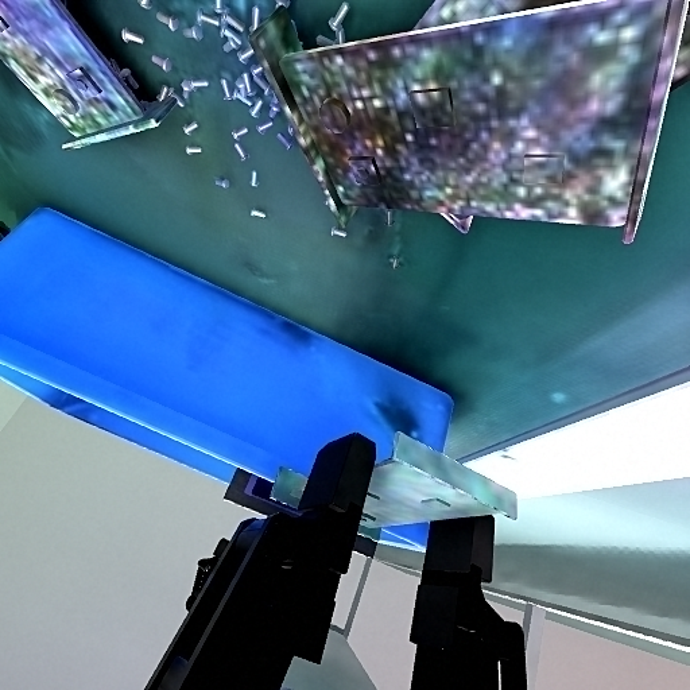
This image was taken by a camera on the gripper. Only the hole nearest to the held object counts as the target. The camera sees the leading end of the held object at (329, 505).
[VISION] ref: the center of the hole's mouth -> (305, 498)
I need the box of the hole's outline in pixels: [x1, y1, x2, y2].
[250, 464, 357, 533]
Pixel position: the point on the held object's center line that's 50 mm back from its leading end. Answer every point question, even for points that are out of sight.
(424, 485)
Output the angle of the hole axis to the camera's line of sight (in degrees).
9°
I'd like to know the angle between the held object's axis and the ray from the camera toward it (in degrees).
31°
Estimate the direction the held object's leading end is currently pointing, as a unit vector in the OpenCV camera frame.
[-0.53, 0.39, 0.75]
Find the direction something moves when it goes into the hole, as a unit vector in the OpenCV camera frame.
[-0.24, 0.36, 0.90]
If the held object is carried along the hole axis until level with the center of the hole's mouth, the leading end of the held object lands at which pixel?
(308, 506)
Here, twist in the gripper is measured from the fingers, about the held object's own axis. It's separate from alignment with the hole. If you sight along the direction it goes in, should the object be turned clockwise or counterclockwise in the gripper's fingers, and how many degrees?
Clockwise, 3 degrees
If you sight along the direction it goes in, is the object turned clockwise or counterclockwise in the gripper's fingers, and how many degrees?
Counterclockwise, 3 degrees
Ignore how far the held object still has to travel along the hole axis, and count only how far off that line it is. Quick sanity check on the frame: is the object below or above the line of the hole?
Below
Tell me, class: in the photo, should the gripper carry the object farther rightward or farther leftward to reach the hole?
It should carry it farther leftward.
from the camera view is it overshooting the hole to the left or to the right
to the right
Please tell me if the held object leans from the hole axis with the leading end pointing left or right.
Left
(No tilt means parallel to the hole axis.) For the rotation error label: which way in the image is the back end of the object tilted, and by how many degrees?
Right, 18°
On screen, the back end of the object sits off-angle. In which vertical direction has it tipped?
Up
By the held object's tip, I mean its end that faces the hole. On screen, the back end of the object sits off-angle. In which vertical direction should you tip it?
Down
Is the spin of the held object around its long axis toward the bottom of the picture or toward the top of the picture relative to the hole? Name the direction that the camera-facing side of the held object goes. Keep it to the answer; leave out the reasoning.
Down
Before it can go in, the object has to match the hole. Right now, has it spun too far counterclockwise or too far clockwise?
counterclockwise
